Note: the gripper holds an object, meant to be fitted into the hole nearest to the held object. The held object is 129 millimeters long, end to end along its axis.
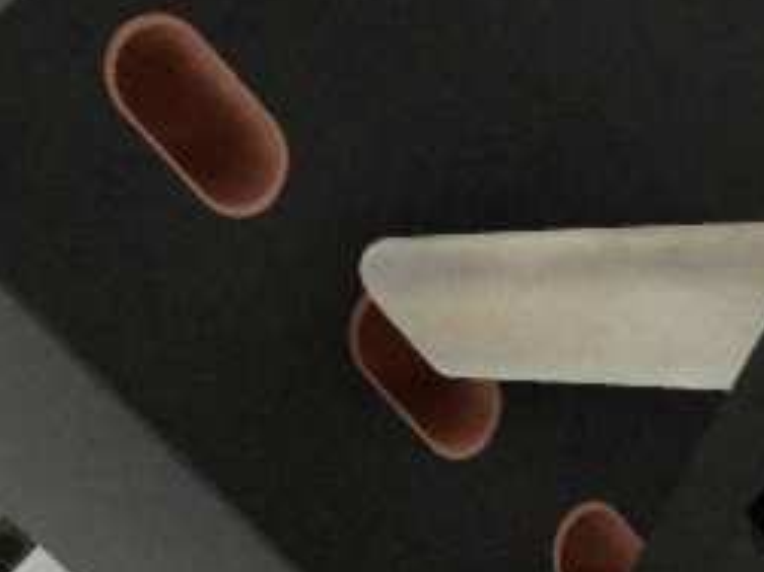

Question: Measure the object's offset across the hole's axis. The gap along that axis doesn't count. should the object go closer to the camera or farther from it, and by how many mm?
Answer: farther from the camera, 5 mm
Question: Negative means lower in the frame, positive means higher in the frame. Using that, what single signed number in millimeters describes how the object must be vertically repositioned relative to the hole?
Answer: -5 mm
